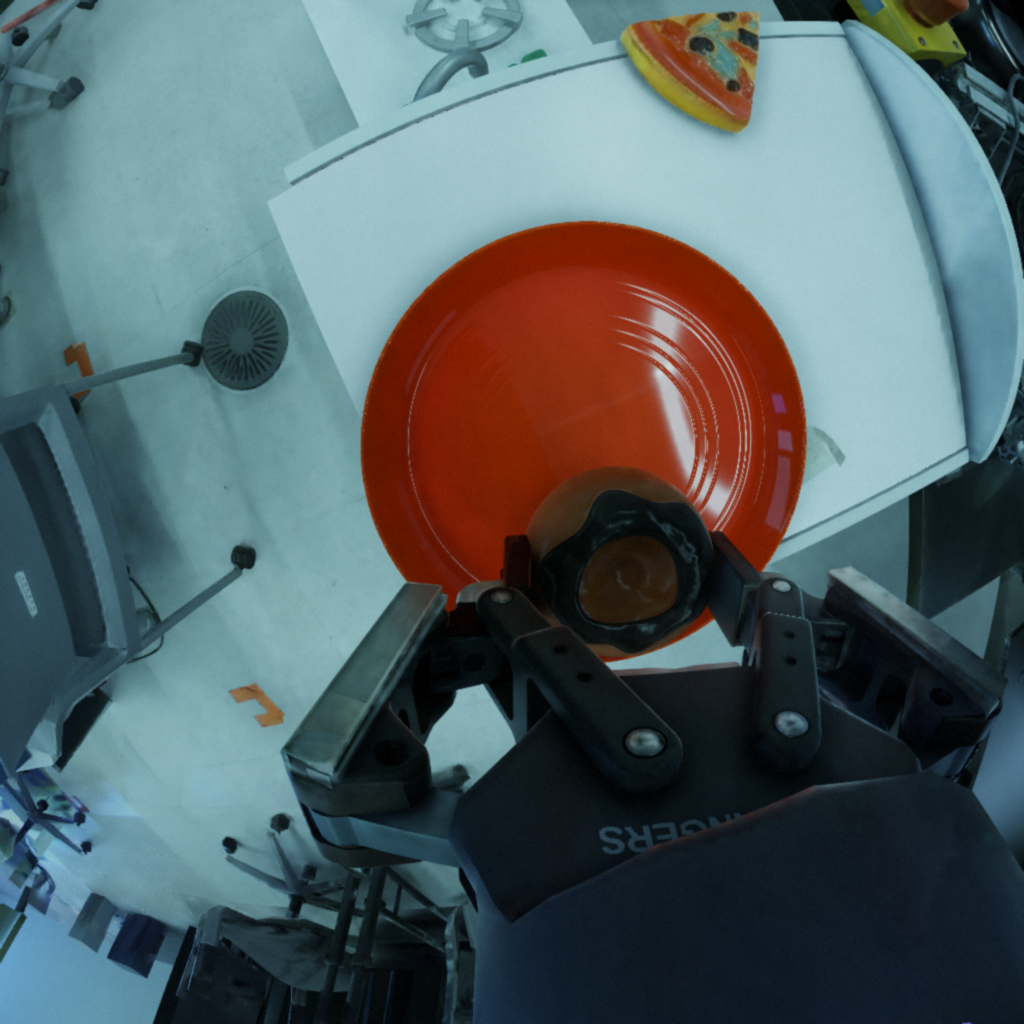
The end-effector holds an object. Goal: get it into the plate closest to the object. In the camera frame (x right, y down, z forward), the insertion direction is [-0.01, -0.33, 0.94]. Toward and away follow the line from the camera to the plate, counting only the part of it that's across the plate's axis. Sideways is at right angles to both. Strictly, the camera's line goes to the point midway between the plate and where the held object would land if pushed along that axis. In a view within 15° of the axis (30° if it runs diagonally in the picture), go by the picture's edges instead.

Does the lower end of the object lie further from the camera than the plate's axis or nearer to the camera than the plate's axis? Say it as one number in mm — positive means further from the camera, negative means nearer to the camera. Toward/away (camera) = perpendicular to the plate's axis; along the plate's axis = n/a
20.2
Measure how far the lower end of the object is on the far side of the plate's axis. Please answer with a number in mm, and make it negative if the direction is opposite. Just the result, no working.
20.2
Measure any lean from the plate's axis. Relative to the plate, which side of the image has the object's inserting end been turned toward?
Left
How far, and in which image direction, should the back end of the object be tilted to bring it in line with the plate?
2° to the left
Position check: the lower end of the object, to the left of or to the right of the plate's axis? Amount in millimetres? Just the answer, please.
Left, 12.7 mm
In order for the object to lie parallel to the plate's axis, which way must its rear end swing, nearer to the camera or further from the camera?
Further
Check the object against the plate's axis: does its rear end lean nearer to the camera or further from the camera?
Nearer
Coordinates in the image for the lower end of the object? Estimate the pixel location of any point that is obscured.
x=612, y=554
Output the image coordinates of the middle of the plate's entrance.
x=600, y=462
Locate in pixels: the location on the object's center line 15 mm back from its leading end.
x=622, y=571
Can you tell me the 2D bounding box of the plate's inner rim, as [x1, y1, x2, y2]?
[369, 225, 802, 657]
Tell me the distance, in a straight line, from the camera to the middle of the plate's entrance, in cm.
19.4 cm
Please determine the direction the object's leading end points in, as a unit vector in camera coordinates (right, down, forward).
[-0.02, -0.27, 0.96]
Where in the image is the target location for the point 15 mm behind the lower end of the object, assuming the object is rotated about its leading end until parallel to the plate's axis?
x=621, y=574
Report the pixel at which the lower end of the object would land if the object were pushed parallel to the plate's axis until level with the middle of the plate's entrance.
x=596, y=521
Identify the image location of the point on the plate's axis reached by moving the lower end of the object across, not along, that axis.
x=618, y=485
